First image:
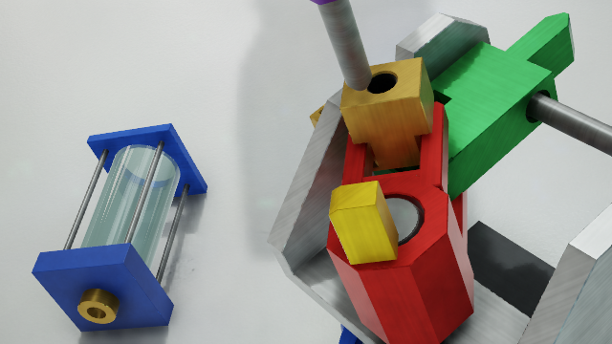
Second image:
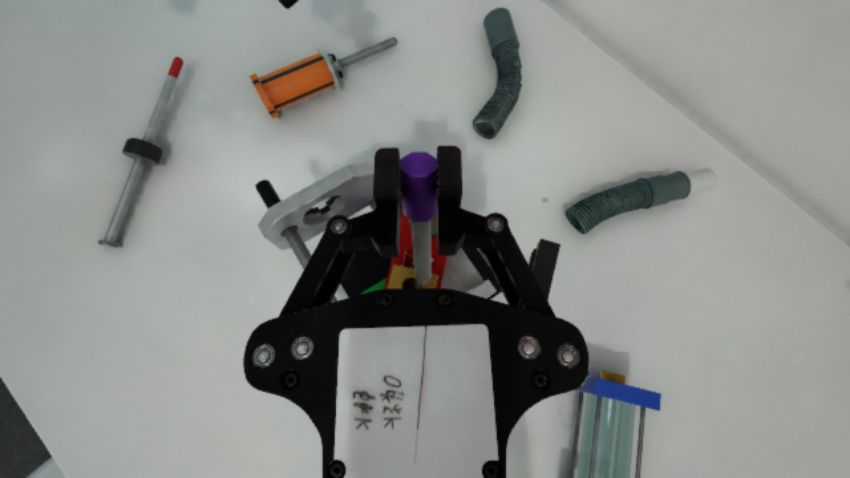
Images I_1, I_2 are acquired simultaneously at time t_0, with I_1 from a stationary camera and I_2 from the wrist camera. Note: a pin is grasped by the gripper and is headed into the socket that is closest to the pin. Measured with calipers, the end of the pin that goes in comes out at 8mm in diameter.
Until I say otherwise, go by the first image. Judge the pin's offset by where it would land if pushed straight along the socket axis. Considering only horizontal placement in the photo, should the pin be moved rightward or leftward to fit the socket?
It should be moved rightward.
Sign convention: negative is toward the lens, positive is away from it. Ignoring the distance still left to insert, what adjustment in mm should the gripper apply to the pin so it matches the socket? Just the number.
2.0
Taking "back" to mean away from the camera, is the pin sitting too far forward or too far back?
too far forward
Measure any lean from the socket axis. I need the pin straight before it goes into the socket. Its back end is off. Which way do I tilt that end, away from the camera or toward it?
Away from the camera.
